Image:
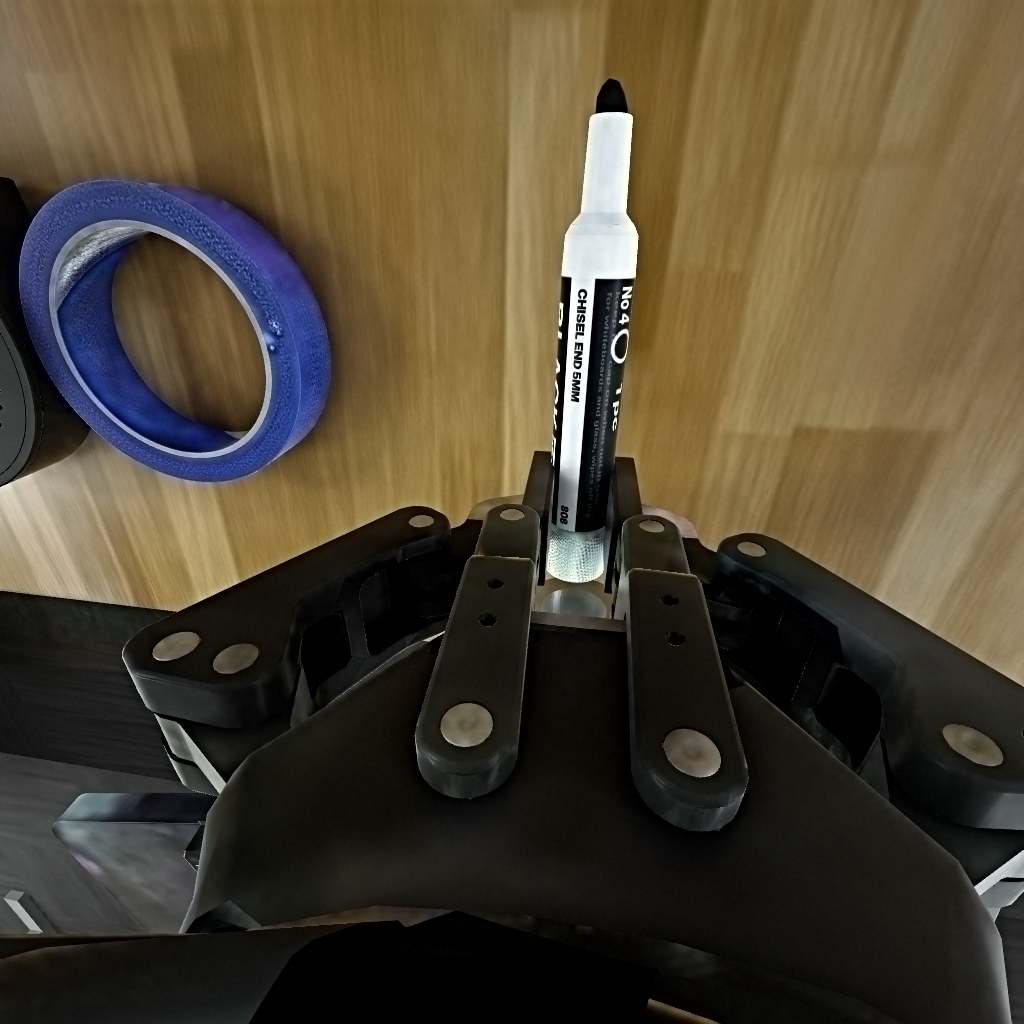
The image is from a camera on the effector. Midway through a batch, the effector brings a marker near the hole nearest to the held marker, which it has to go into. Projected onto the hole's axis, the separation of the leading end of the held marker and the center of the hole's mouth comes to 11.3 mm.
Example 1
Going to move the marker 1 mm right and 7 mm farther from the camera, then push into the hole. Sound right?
Not yet. That move goes the wrong way. Shift the marker 1 mm right and 7 mm closer to the camera. Then slide it straight in.
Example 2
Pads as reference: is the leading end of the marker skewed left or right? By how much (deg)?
0°
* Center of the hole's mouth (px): (573, 608)
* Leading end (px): (574, 565)
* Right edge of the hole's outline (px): (606, 611)
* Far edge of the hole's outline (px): (574, 588)
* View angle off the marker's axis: 56°
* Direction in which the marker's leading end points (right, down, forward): [-0.01, 0.88, 0.47]
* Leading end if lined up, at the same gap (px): (575, 578)
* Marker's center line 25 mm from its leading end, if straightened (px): (578, 492)
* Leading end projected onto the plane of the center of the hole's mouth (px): (572, 595)
